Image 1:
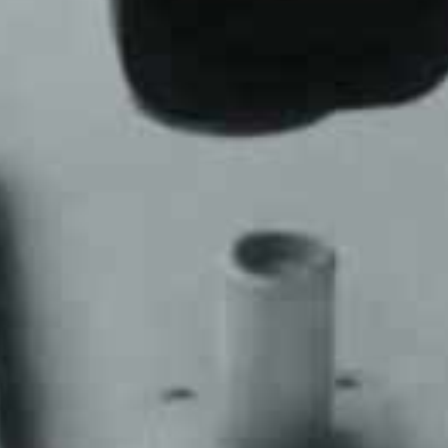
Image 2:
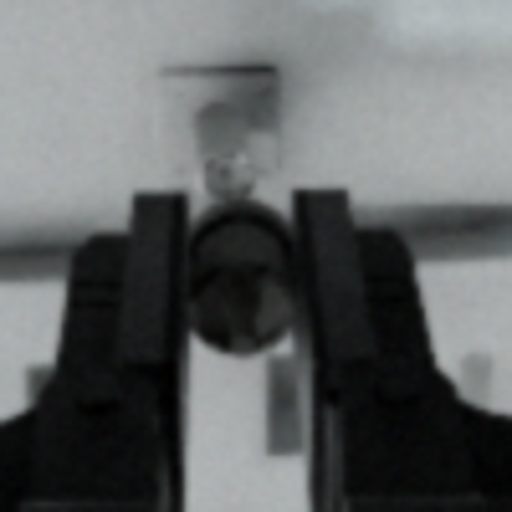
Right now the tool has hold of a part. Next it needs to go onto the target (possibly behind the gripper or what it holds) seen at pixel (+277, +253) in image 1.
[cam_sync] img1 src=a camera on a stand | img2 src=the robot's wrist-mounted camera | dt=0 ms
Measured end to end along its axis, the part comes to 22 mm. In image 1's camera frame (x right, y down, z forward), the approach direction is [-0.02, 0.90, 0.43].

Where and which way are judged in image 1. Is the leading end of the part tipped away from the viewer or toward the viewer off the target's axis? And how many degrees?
toward, 4°
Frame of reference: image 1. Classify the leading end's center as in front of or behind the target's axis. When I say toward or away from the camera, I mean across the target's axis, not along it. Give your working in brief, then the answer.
Image 1: leading end at (237, 98), target at (277, 253)
Image 2: leading end at (240, 246), target at (226, 179)
Let g be the gap along the axis, d the offset away from image 1's camera, and s the offset to the right in image 1
s ≈ -2.9 mm
In image 1 it looks 10.5 mm out along the axis: 0.88 g + 0.48 d = 10.5
In image 2 it looks 0.3 mm across the axis (right is positive): -0.96 d + 0.27 s = 0.3
Solving: g = 12.5 mm, d = -1.1 mm
=> in front
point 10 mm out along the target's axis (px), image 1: (279, 125)
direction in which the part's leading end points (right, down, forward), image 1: [-0.01, 0.93, 0.37]
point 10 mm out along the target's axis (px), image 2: (232, 216)
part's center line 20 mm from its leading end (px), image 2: (242, 335)
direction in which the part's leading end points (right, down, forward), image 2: [-0.01, -0.42, 0.91]
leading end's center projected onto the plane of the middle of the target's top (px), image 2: (232, 198)
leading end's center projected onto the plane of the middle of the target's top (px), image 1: (235, 260)
